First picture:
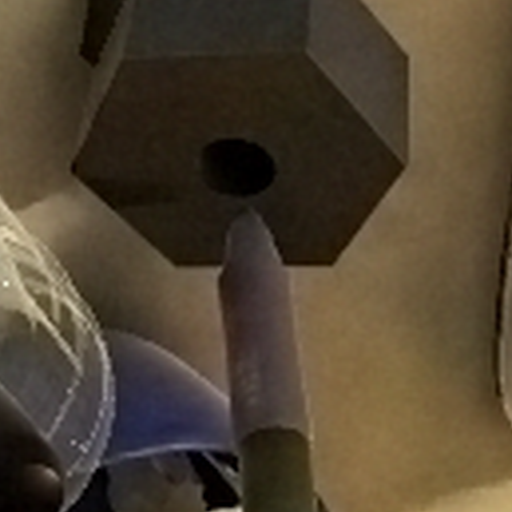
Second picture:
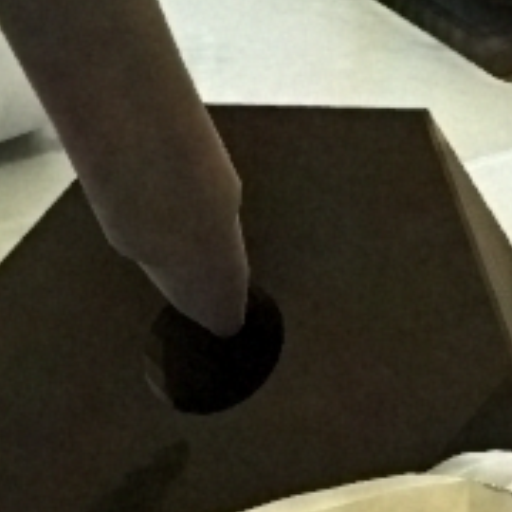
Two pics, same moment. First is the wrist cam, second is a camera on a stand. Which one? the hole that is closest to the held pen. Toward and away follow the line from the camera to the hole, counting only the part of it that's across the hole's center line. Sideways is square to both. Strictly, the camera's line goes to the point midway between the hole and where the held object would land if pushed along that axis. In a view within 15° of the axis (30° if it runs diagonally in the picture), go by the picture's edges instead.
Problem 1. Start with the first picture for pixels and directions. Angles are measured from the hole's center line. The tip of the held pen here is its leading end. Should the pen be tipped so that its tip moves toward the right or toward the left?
Its tip should move toward the right.
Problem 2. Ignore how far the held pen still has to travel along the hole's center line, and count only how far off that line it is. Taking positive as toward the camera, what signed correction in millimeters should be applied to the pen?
+3 mm
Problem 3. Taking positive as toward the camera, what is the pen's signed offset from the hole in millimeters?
-3 mm
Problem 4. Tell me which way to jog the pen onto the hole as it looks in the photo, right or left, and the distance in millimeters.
Left, 2 millimeters
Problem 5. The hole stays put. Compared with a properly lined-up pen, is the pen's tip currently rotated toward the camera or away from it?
The tip is rotated 3° away from the camera.
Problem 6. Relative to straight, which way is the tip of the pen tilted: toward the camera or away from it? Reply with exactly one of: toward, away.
away
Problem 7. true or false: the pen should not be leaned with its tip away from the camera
true
